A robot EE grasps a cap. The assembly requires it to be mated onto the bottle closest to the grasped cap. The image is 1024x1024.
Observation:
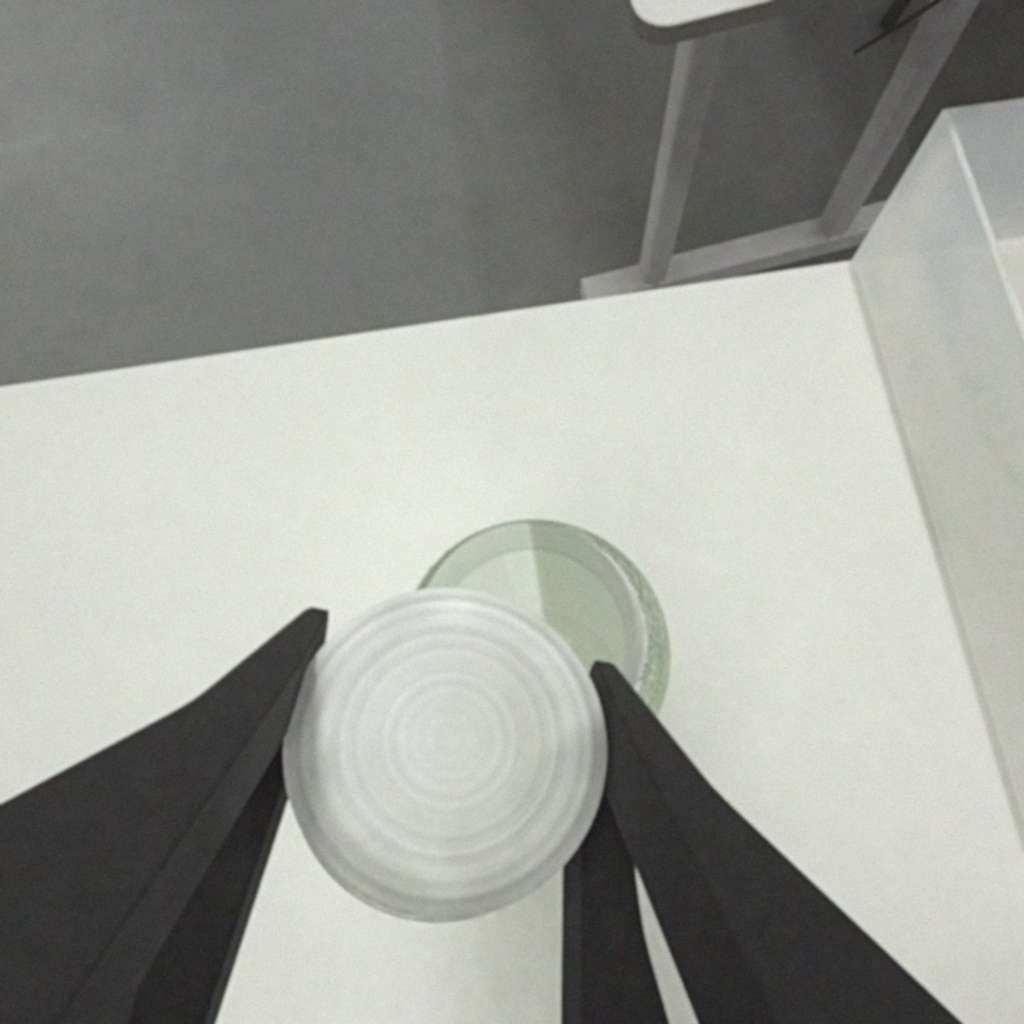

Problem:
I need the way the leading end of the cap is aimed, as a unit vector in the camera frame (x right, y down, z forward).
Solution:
[-0.14, 0.44, 0.89]

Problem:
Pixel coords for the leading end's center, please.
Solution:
(443, 755)

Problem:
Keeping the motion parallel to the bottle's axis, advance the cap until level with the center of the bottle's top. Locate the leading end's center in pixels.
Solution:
(456, 753)

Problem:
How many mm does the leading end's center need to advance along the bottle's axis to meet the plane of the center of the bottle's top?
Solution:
Hard to tell from nearly end-on: roughly 12 to 26 mm. A side view would help.

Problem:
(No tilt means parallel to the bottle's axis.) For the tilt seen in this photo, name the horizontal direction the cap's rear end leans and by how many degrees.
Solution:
Right, 11.2°

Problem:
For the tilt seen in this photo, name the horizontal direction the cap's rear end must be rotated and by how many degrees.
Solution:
Left, 11.2°

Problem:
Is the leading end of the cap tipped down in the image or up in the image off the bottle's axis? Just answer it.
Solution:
Down

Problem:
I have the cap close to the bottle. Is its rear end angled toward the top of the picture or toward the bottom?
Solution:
Top

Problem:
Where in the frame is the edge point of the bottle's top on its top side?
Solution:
(525, 521)

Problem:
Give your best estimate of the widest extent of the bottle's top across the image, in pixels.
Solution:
220

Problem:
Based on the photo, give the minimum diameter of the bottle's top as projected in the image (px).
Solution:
217

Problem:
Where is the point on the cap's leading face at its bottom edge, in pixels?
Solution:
(441, 922)

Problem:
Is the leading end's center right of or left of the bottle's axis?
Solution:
Left

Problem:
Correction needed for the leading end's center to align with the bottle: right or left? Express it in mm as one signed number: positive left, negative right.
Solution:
-10.8

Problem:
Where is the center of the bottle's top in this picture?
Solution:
(526, 627)

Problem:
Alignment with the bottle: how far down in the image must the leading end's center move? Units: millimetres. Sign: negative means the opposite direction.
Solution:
-19.1

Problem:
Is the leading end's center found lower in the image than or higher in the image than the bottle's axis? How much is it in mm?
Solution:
19.1 mm lower

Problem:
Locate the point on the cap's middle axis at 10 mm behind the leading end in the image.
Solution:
(448, 742)
